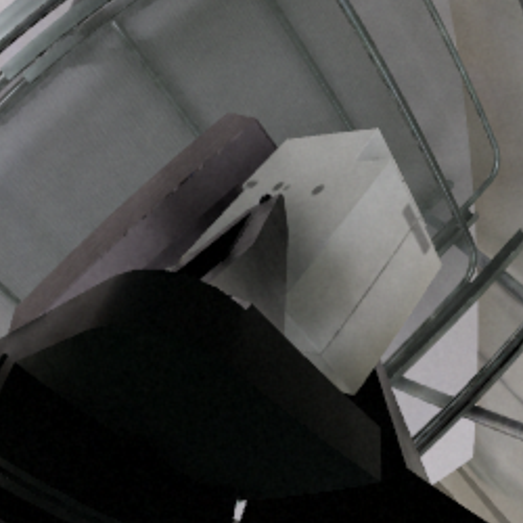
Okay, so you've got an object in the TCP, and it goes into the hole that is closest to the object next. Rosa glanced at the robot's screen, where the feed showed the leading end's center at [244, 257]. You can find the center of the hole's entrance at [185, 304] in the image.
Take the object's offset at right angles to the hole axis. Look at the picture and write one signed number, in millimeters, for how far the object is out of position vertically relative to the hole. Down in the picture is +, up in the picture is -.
-18 mm
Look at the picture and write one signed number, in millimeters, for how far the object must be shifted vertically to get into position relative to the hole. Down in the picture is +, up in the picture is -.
+18 mm
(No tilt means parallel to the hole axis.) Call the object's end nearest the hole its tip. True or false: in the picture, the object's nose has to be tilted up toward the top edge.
True
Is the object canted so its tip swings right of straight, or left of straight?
Left
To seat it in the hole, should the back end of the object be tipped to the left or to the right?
left
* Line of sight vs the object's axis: 31°
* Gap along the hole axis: 11 mm
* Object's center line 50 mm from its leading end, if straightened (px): [322, 340]
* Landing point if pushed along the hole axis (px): [233, 245]
